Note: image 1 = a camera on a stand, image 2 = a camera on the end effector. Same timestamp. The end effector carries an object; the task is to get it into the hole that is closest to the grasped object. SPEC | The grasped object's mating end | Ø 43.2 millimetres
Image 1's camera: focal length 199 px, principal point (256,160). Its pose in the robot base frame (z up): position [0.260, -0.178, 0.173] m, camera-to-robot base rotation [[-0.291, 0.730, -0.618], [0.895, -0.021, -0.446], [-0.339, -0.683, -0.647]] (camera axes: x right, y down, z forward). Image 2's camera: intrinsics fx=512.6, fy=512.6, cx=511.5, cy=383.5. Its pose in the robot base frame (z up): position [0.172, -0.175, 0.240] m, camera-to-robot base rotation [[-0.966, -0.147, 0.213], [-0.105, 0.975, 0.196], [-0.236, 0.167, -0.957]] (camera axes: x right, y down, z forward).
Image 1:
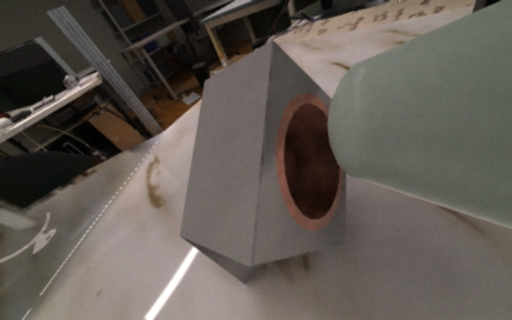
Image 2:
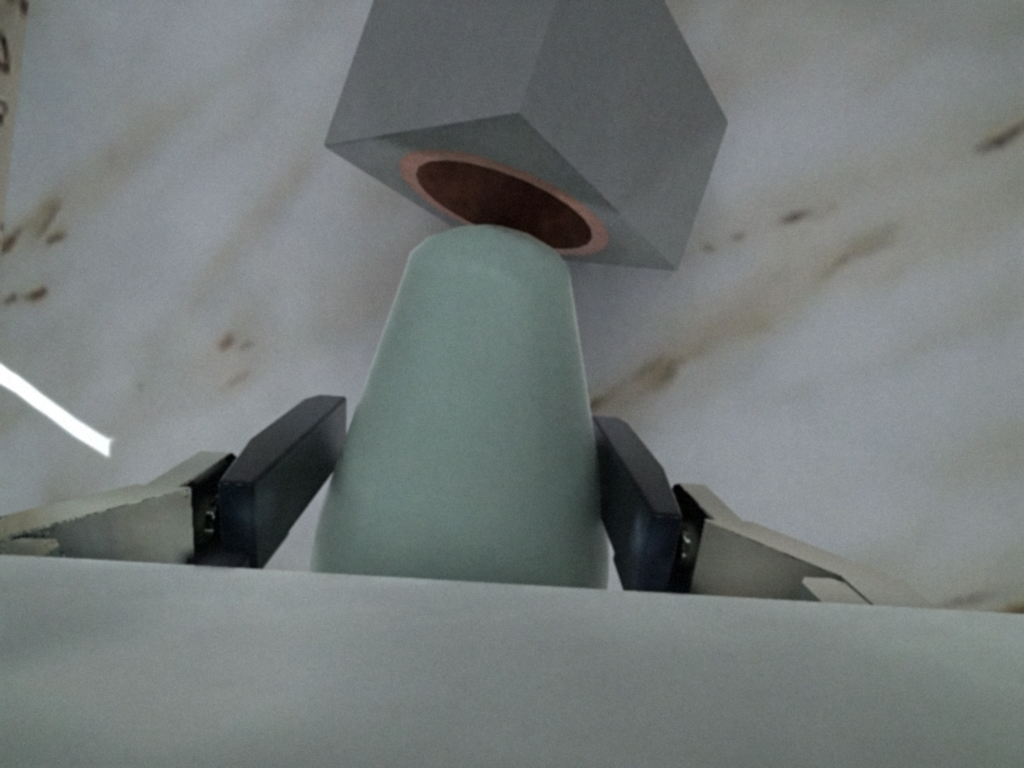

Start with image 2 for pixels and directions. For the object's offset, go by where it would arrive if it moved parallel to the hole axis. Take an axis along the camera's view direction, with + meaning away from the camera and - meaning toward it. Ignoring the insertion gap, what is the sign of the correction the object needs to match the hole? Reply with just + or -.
+
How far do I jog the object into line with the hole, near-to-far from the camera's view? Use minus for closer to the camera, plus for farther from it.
+14.0 mm
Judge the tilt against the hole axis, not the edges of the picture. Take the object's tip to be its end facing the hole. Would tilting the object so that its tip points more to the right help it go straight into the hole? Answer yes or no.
yes
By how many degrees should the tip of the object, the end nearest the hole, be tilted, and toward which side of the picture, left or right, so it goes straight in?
14° to the right
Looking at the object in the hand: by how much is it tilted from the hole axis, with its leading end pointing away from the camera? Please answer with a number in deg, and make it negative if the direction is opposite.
-13
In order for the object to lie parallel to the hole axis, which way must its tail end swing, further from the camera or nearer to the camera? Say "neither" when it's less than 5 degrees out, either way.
Nearer
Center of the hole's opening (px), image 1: (317,160)
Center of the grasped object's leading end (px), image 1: (327,124)
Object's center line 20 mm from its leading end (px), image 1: (400,120)
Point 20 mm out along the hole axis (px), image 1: (376,157)
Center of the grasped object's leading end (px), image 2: (495,225)
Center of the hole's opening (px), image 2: (504,210)
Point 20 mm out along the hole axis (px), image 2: (477,289)
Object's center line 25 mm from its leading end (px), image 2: (483,340)
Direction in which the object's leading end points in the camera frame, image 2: [0.11, -0.96, -0.25]
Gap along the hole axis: 8.2 mm
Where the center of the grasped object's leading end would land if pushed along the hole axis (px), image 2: (507,189)
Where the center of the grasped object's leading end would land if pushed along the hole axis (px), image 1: (305,128)
